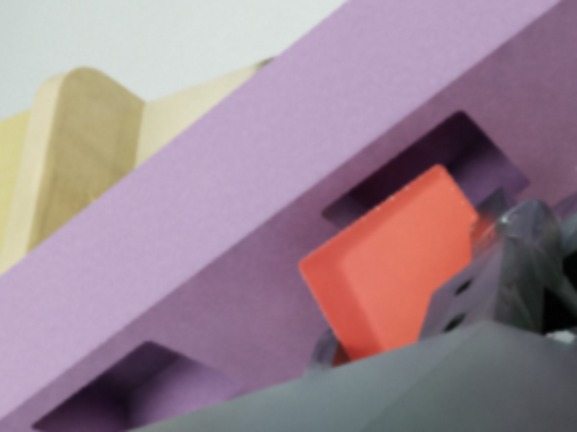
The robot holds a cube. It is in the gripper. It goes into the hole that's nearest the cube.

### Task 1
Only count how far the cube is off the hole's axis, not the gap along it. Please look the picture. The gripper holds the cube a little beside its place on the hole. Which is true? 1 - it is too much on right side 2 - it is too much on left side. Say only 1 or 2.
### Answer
2
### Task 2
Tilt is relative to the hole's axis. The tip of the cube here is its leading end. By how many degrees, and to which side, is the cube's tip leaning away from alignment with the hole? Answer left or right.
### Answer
6 degrees, left
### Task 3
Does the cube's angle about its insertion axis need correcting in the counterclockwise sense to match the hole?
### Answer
Yes.
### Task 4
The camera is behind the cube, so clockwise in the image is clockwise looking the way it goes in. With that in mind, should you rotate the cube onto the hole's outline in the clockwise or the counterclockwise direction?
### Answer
Rotate it in the counterclockwise direction.
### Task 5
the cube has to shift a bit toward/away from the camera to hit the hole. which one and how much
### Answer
away, 4.1 mm
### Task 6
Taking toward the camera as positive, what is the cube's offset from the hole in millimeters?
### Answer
4.1 mm
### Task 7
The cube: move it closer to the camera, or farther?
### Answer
Farther
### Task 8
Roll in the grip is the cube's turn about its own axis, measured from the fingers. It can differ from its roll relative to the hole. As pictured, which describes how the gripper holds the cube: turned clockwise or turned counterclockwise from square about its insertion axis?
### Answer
It's held turned clockwise from square.
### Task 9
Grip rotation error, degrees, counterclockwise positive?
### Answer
-8°
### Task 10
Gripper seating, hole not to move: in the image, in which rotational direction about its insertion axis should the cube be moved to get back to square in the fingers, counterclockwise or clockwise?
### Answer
Counterclockwise
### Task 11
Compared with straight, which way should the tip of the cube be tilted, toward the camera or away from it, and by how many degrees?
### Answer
Away from the camera, 4°
